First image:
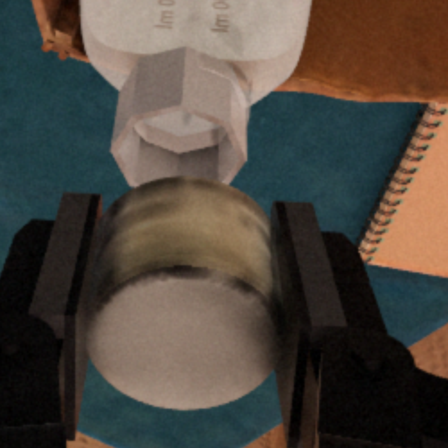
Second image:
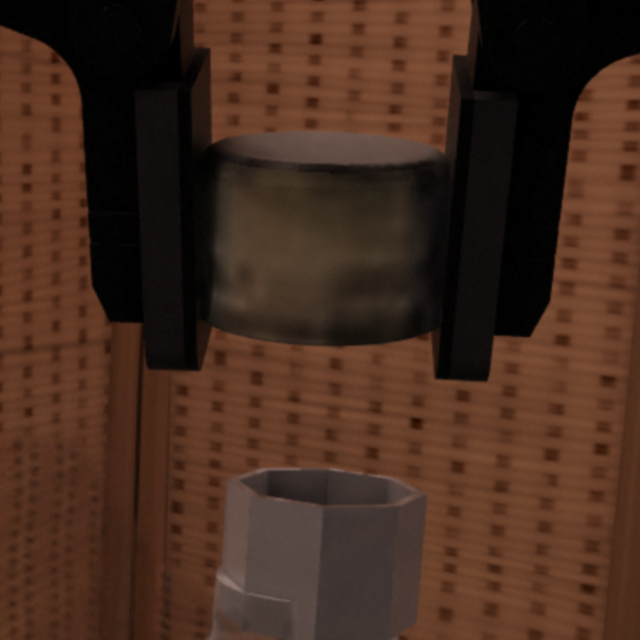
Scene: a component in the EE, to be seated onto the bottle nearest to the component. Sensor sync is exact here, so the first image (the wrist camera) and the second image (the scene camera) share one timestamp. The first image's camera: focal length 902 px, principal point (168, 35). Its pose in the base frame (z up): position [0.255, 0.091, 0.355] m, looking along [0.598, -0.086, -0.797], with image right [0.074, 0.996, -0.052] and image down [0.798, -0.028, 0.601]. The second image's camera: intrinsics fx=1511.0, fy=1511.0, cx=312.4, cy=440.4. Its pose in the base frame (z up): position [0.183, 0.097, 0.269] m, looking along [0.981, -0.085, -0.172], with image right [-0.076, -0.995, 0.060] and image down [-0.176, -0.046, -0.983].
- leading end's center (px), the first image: (184, 251)
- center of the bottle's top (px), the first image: (178, 155)
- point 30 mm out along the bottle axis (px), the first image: (170, 281)
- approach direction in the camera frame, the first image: [0.05, -0.60, 0.80]
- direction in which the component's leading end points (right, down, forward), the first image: [0.02, -0.46, 0.89]
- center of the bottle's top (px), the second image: (326, 486)
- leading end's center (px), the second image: (321, 312)
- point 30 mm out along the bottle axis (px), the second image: (340, 258)
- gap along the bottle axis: 22.9 mm
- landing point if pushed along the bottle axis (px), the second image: (310, 484)
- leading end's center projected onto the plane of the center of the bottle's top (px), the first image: (189, 158)

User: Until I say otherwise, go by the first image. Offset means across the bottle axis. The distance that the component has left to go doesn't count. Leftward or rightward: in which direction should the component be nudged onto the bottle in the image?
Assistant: Leftward

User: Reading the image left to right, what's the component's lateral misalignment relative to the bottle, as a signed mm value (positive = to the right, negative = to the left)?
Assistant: +2.1 mm

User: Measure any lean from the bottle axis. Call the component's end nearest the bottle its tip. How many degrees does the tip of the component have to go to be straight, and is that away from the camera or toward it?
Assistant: 10°, toward the camera

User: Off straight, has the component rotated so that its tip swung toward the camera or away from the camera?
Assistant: Away from the camera

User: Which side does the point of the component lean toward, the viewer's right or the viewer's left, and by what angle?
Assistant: The viewer's left, 2°

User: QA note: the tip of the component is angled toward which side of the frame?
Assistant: Left
